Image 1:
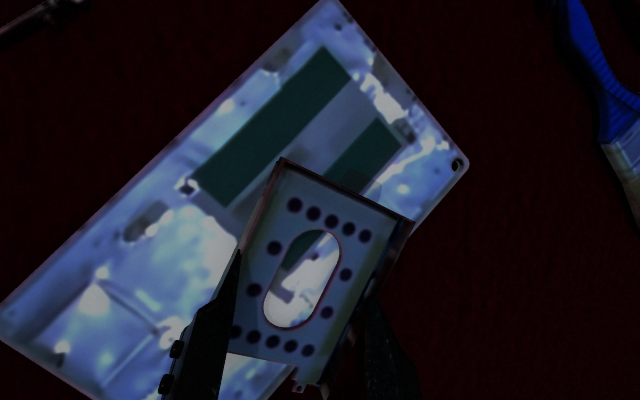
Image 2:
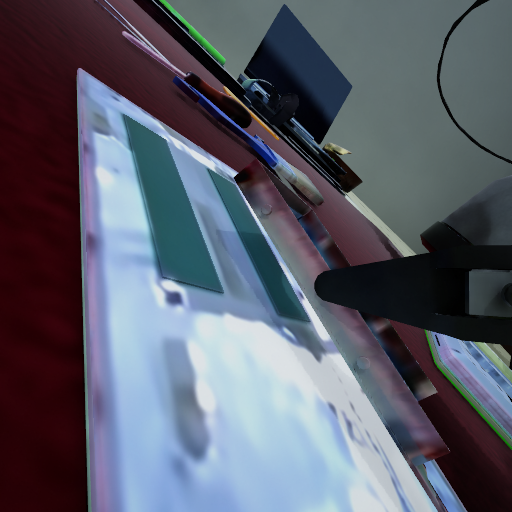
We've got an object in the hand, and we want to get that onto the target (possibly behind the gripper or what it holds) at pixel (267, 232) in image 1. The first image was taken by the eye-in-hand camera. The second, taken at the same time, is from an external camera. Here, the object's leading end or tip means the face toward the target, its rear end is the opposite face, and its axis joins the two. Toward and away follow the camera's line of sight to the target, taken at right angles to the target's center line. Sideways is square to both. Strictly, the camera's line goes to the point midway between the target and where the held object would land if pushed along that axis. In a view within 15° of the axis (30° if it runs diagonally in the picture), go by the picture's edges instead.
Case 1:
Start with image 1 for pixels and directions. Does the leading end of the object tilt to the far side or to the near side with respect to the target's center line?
Near side
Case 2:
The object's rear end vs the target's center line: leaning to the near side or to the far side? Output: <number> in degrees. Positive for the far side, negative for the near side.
9.1
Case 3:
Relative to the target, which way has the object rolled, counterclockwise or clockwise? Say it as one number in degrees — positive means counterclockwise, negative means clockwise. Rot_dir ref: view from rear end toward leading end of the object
19.9
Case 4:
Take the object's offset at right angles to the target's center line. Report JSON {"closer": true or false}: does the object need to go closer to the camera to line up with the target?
{"closer": true}
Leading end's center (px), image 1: (298, 288)
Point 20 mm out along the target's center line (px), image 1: (271, 239)
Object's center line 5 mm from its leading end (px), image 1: (300, 293)
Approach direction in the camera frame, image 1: [-0.25, -0.07, 0.97]
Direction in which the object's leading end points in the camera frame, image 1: [-0.31, -0.21, 0.93]
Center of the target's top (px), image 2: (266, 296)
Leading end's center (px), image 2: (341, 312)
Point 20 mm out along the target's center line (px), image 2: (308, 259)
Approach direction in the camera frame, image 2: [-0.67, 0.65, 0.37]
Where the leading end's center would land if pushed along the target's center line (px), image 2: (320, 328)
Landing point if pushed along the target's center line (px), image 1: (294, 281)
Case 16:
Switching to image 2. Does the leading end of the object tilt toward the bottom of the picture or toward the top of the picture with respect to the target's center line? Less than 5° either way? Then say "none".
Up
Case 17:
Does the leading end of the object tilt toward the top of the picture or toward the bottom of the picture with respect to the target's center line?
Up
